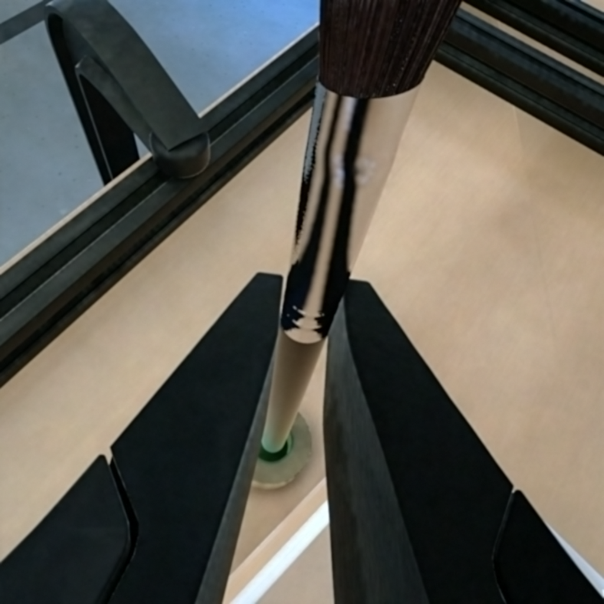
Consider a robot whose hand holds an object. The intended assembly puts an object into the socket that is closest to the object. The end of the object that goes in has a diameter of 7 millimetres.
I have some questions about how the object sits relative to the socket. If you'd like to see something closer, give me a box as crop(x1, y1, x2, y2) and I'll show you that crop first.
crop(220, 390, 320, 490)
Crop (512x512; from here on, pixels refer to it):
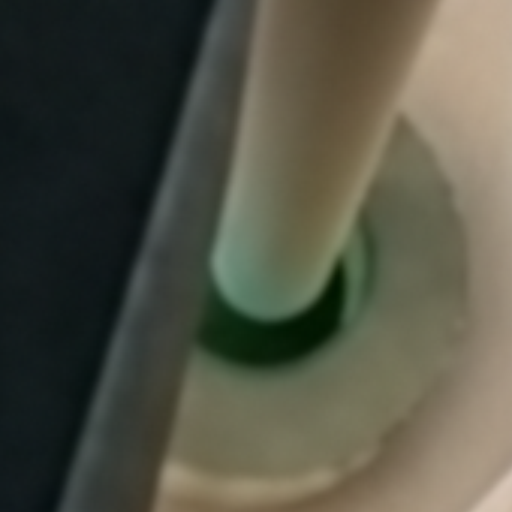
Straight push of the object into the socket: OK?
Yes. It's lined up and straight, so guide it straight in.
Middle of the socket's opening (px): (261,259)
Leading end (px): (269,266)
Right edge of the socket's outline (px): (364,262)
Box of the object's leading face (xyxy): [213, 210, 324, 323]
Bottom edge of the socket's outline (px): (258,367)
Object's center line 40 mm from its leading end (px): (322,76)
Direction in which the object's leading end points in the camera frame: [-0.11, 0.47, 0.88]
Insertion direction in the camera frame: [-0.12, 0.44, 0.89]
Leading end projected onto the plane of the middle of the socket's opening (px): (268,268)
